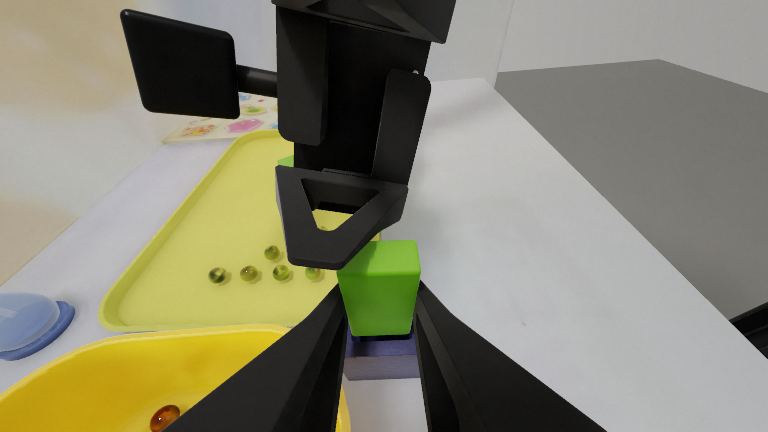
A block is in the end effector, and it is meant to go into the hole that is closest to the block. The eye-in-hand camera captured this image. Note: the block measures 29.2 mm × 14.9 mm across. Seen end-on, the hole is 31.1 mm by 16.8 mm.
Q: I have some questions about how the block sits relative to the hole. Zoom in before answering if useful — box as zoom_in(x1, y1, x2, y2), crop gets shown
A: zoom_in(290, 240, 450, 400)
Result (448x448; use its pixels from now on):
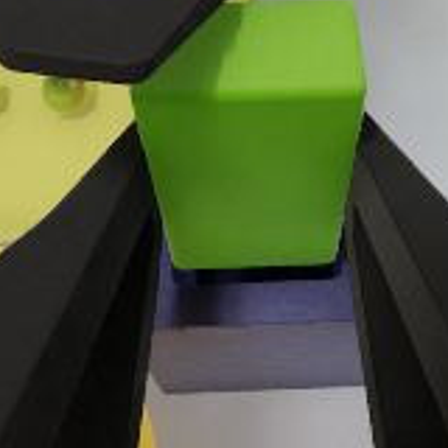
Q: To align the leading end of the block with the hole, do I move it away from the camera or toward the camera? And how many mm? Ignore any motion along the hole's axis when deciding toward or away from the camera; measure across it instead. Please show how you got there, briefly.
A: Bottom at (254, 228), hole at (256, 235)
Gap along the axis ≈ 3.4 mm
Pushed straight in, it lands at (255, 235)
Its miss has a component of 0.1 px toward the camera
Scale that way ≈ 5.34 px/mm
Offset = 0.1 / 5.34 = 0.0 mm
Answer: 0.0 mm
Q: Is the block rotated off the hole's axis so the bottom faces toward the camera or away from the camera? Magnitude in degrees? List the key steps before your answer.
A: Bottom at (254, 228)
50 mm back along its center line: (249, 78)
If it were straight, that would be at (229, 75)
The difference has a component of 6.5 px toward the camera
At about 6.3 px/mm, that's 6.5 / 6.3 = 1.0 mm
Its top leans asin(1.0 / 50) = 1° that way, so its bottom points away from the camera
Answer: 1° away
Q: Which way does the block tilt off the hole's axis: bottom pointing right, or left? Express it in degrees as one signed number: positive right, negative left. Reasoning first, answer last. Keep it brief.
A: Bottom at (254, 228)
50 mm back along its center line: (249, 78)
If it were straight, that would be at (229, 75)
The difference has a component of 19.1 px right
At about 7.46 px/mm, that's 19.1 / 7.46 = 2.6 mm
Its top leans asin(2.6 / 50) = 3° that way, so its bottom points left
Answer: -3
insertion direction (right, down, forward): [0.06, 0.71, 0.71]
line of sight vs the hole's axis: 22°
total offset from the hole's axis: 0.2 mm
